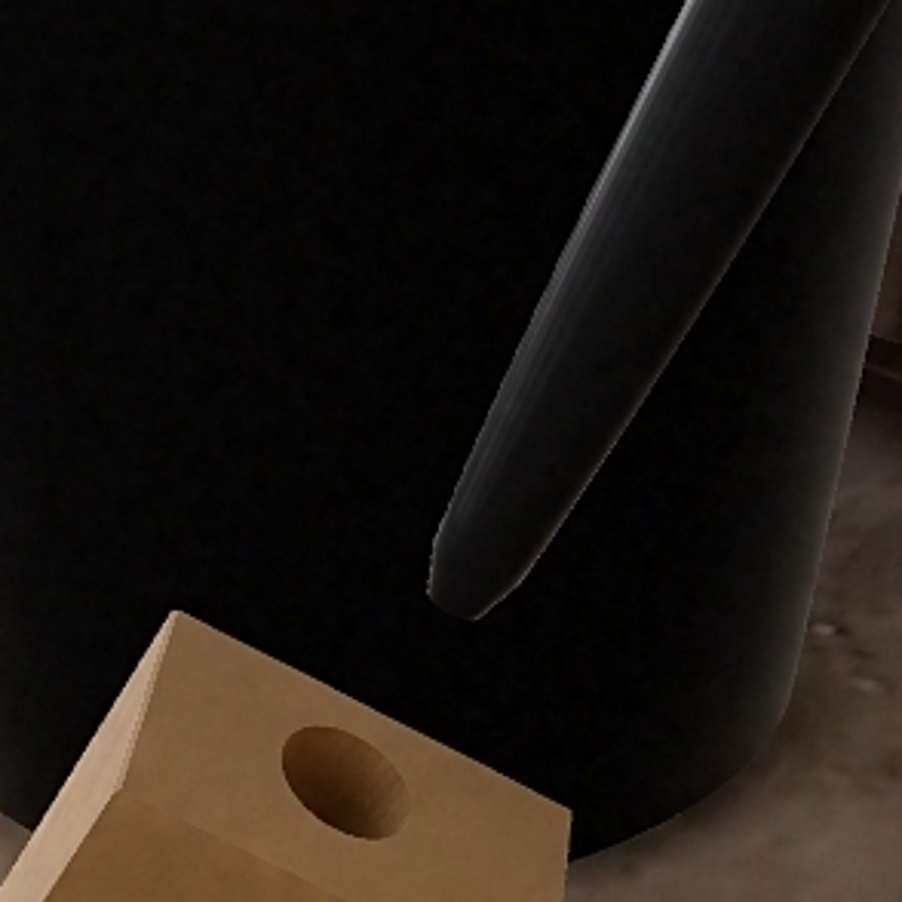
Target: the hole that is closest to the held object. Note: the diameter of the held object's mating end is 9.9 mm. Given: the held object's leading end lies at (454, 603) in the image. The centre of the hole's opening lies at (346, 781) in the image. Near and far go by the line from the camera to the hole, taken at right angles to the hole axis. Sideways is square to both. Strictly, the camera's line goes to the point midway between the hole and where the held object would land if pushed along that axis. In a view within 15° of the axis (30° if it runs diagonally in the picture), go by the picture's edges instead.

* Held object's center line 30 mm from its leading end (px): (666, 219)
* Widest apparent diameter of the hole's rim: 146 px
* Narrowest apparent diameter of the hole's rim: 90 px
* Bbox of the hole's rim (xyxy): [281, 725, 410, 839]
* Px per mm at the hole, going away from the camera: 8.1
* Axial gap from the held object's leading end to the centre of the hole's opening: 17.1 mm
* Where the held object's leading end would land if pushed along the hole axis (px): (340, 755)
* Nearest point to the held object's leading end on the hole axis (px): (461, 630)
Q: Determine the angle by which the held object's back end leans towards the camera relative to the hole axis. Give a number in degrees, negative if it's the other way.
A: -9
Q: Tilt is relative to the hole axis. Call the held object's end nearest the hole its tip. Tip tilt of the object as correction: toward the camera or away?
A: As correction, the tip should be tilted 9° away from the camera.
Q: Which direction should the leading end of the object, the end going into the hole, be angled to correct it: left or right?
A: left
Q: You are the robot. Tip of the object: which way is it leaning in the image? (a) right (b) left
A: a
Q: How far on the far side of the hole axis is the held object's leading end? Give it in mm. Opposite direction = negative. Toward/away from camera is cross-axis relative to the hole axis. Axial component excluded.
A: 2.2
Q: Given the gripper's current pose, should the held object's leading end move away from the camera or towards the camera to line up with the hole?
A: Towards
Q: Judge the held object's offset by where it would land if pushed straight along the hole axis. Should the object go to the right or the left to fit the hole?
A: It should go to the right.
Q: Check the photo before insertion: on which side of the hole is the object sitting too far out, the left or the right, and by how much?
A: The left, 1.6 mm
